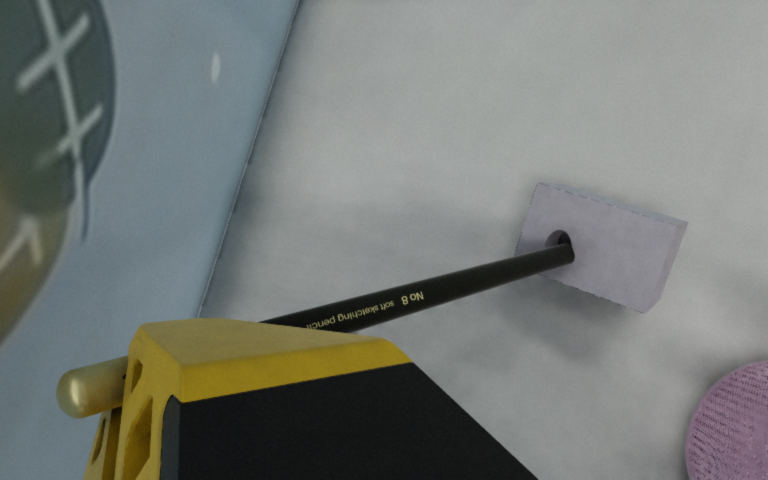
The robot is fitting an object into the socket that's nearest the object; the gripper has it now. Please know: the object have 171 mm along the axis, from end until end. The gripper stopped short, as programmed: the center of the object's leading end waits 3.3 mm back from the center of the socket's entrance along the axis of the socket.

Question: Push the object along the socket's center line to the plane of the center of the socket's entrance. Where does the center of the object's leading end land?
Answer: (567, 253)
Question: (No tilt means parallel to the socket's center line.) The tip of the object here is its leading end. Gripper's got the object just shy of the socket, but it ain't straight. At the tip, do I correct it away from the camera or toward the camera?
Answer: Away
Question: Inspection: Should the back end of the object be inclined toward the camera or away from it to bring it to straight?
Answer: The back end should be inclined 10° toward the camera.
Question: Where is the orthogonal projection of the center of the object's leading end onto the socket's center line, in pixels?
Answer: (556, 244)
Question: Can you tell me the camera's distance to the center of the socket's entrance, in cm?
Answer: 23.7 cm
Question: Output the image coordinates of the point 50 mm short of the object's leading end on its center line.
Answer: (490, 275)
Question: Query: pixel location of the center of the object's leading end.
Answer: (565, 254)
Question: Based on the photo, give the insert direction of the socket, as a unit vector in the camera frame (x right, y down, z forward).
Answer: [0.50, -0.05, 0.87]
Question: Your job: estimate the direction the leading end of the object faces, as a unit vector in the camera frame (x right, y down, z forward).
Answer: [0.64, -0.11, 0.76]
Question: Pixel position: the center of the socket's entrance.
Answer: (558, 243)
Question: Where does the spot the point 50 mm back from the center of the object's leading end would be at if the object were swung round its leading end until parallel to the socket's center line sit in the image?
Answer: (518, 267)
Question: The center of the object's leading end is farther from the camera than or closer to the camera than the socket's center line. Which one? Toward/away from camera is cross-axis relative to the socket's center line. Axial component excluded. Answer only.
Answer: closer
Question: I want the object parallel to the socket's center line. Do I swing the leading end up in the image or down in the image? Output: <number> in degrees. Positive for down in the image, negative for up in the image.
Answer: 0
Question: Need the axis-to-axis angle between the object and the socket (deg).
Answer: 10 degrees
